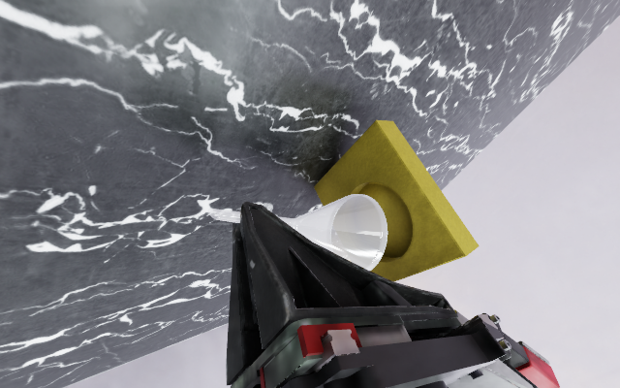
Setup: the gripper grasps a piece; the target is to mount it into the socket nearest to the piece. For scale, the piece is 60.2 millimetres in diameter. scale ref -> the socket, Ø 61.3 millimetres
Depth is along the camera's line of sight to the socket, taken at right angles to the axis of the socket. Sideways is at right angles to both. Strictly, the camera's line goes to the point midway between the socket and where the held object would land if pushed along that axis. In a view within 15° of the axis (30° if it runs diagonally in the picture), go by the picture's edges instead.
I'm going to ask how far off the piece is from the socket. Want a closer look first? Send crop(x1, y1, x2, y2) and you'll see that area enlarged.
crop(180, 80, 480, 380)
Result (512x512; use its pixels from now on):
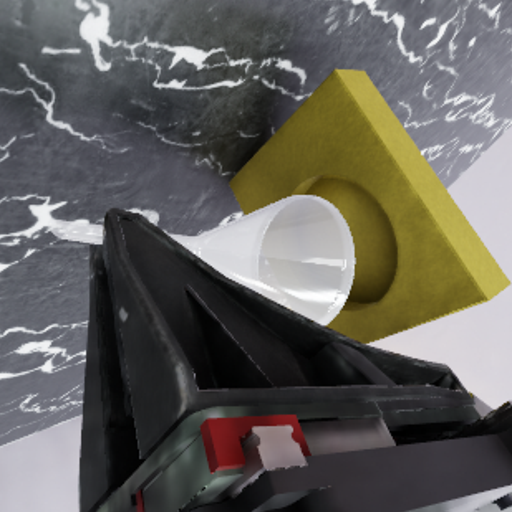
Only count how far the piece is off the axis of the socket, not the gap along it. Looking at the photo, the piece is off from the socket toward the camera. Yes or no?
No
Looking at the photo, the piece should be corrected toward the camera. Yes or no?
Yes
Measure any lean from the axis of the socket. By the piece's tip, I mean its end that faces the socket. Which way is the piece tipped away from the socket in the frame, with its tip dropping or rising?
dropping
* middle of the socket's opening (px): [332, 243]
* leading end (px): [300, 262]
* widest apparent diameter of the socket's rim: 142 px
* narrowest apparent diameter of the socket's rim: 110 px
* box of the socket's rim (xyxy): [281, 174, 397, 311]
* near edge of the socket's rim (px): [390, 221]
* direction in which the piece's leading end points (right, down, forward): [0.82, 0.18, 0.54]
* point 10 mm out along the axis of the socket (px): [318, 248]
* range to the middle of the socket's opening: 19.8 cm
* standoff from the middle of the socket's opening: 11 mm
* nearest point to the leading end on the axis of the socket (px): [315, 248]
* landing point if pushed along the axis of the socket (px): [316, 256]
